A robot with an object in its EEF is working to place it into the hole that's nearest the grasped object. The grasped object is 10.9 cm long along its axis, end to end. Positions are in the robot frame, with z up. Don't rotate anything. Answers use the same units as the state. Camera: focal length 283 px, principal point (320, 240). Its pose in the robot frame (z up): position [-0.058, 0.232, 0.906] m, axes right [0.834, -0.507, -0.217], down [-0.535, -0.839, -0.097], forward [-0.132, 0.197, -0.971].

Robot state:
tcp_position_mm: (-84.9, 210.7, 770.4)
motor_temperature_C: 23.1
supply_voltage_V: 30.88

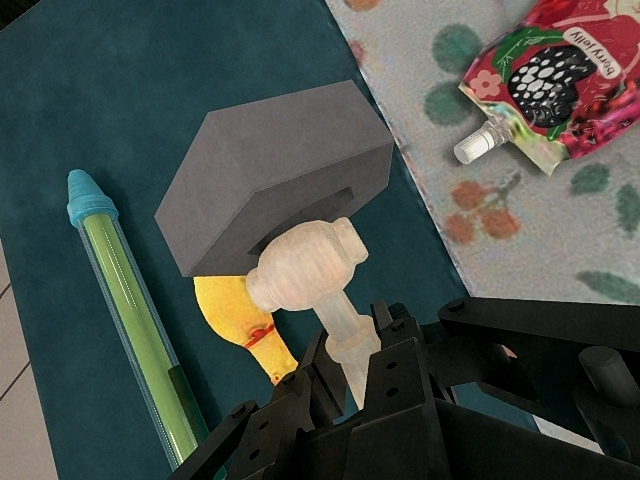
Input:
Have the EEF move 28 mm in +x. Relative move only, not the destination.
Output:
(28.0, 0.0, 0.0)
